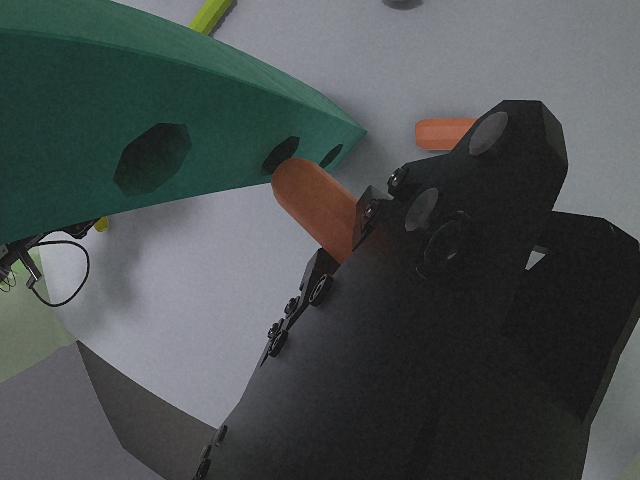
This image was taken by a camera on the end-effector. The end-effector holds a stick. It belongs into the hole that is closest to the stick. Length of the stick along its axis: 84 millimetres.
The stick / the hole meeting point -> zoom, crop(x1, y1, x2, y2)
crop(190, 110, 360, 280)
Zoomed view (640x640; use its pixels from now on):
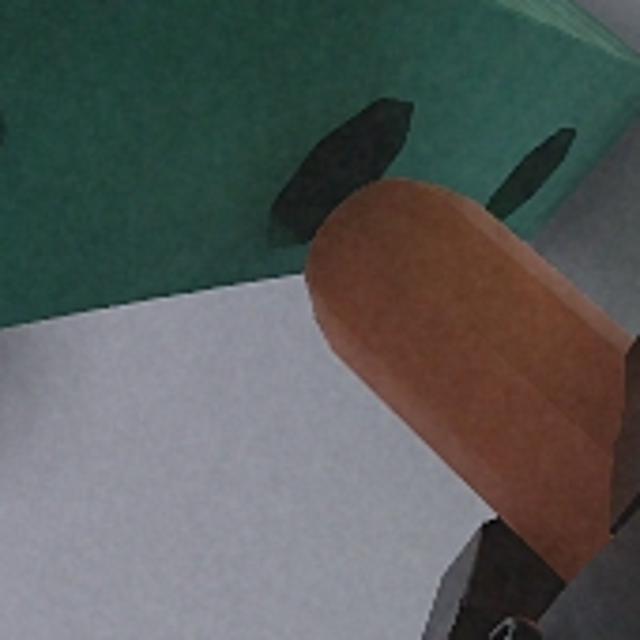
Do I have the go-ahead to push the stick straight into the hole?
Not yet. Tilt the stick's rear end 10.7° further from the camera, pivoting on its leading end. Shift the stick 3.2 mm toward the top of the picture and 3.8 mm further from the camera. Then slide it straight in.
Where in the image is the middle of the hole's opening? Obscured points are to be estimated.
(341, 174)
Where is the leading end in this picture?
(357, 233)
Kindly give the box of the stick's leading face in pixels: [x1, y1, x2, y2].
[296, 169, 414, 293]
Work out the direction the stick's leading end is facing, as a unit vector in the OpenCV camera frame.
[-0.69, -0.67, 0.26]
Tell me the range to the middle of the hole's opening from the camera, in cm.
12.1 cm
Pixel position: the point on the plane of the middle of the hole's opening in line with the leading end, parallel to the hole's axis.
(310, 188)
